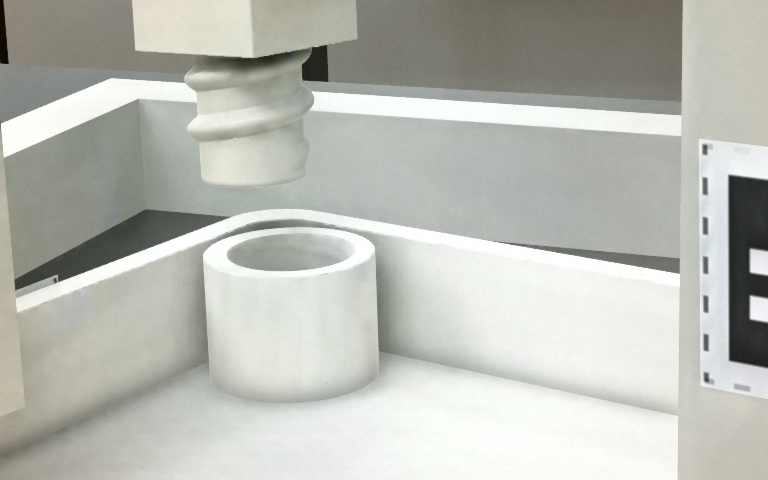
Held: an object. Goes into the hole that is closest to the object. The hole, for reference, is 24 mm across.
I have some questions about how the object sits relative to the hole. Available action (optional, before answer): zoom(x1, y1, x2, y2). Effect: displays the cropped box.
zoom(40, 0, 460, 420)
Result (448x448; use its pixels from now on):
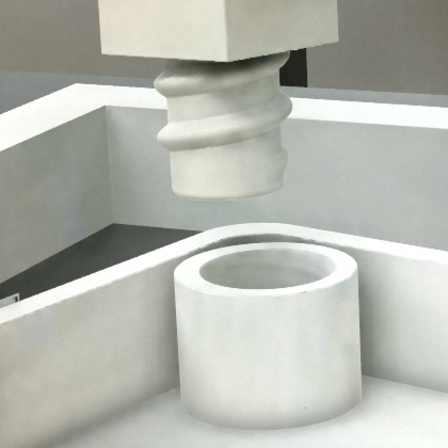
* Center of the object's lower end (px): (228, 191)
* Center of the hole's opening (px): (267, 268)
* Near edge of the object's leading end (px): (228, 201)
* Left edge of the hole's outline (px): (198, 271)
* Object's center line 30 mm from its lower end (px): (219, 24)
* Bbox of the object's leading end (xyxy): [172, 181, 284, 202]
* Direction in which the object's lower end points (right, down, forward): [0.04, 0.98, 0.21]
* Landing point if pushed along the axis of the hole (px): (231, 258)
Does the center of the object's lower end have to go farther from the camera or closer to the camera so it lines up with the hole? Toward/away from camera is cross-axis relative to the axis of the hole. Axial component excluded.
Closer
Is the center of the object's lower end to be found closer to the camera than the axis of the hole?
No
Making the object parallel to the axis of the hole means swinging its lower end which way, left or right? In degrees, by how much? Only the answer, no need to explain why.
Left, 0.3°
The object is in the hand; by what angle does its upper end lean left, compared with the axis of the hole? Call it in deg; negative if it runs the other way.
0.3
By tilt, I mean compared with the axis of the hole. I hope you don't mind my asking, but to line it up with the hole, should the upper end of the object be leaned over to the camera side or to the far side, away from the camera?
Camera side
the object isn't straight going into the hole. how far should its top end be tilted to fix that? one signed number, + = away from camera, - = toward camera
-4.8°
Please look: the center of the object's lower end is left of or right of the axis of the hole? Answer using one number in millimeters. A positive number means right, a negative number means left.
-6.2
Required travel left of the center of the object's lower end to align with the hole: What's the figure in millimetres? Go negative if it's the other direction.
-6.2
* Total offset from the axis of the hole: 9.4 mm
